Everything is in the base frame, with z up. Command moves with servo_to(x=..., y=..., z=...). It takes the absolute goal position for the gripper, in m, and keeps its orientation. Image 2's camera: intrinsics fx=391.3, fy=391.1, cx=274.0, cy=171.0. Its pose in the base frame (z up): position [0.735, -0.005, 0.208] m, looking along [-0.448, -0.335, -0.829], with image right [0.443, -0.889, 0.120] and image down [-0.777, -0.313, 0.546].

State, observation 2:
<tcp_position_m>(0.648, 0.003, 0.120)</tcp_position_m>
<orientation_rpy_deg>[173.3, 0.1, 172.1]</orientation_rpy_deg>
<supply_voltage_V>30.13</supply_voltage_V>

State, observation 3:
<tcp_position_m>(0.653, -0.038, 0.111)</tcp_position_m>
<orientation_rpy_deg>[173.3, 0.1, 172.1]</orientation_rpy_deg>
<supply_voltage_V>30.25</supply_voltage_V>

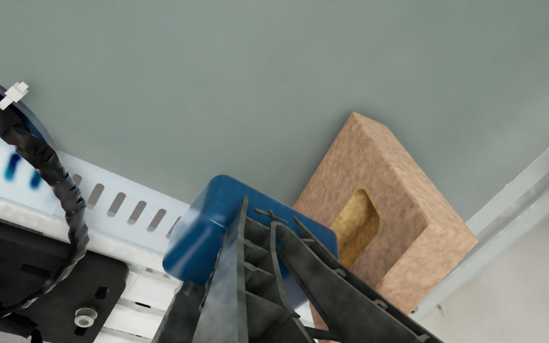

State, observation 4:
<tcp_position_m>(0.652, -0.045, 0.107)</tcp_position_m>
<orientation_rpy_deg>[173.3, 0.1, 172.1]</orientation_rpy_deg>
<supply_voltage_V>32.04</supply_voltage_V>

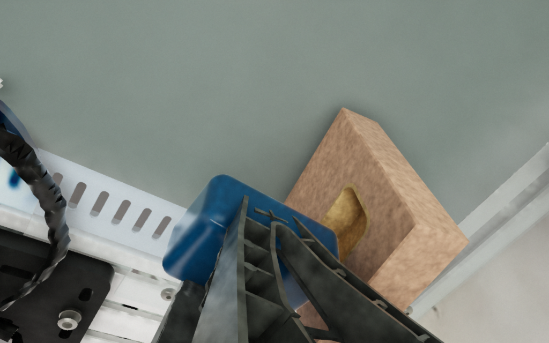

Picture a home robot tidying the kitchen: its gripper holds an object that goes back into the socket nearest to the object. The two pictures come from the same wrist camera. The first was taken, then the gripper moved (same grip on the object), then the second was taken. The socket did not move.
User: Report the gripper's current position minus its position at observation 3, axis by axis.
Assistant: (-0.001, -0.007, -0.004)
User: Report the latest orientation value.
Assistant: [173.3, 0.1, 172.1]
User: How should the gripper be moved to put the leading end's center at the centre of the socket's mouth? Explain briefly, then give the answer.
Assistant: Now at (0.652, -0.045, 0.107)
Move by (0.010, -0.006, -0.012)
x: 0.652 + 0.010 = 0.662
y: -0.045 - 0.006 = -0.051
z: 0.107 - 0.012 = 0.095
Answer: servo_to(x=0.662, y=-0.051, z=0.095)
